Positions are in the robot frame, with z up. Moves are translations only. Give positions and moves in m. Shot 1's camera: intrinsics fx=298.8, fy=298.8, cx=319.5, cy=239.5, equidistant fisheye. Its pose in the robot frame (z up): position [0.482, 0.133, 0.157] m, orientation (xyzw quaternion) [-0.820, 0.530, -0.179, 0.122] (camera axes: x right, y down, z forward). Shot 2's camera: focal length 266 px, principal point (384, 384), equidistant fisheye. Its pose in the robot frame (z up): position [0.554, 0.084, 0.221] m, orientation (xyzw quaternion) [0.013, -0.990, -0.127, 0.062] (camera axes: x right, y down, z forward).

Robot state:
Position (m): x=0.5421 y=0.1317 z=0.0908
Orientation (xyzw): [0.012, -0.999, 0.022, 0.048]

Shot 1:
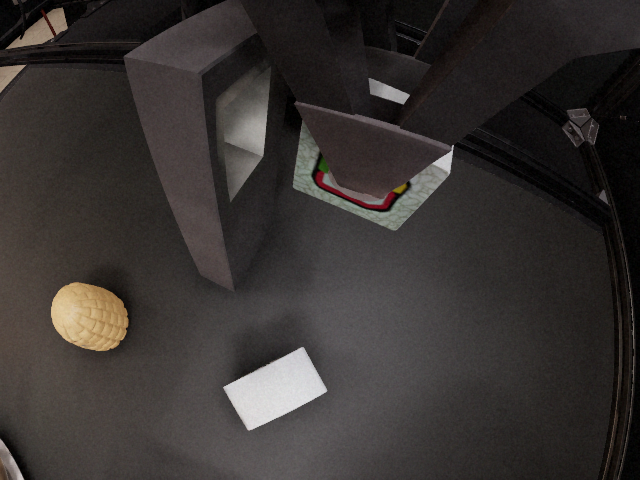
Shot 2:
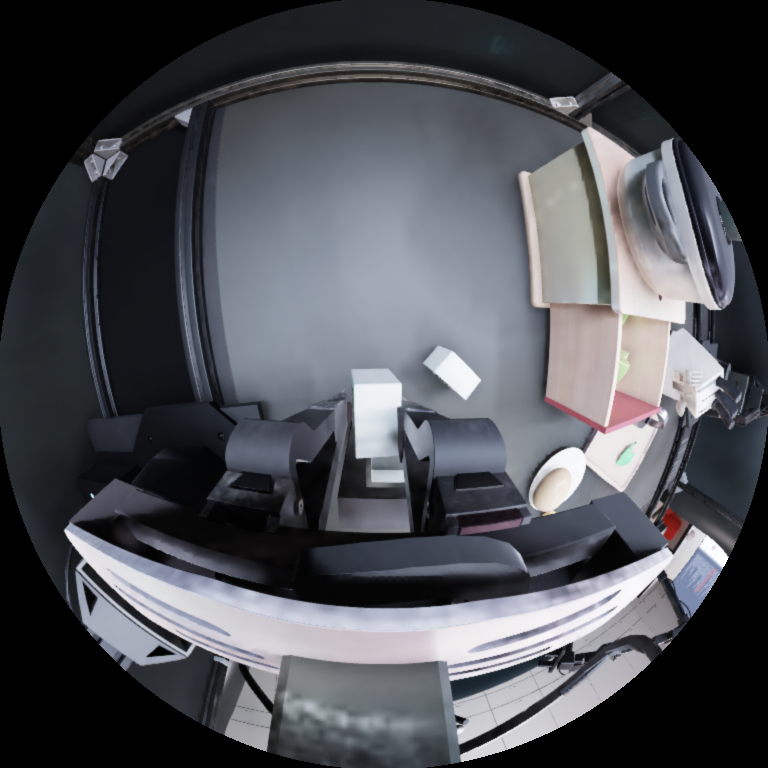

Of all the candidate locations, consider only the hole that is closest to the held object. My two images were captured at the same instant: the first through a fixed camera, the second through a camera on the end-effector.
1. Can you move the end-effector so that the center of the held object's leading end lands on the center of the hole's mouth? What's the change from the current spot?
x=-0.0107 y=0.0146 z=-0.0010

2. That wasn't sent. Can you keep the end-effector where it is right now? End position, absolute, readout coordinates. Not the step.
x=0.5421 y=0.1317 z=0.0908

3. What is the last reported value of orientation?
[0.012, -0.999, 0.022, 0.048]
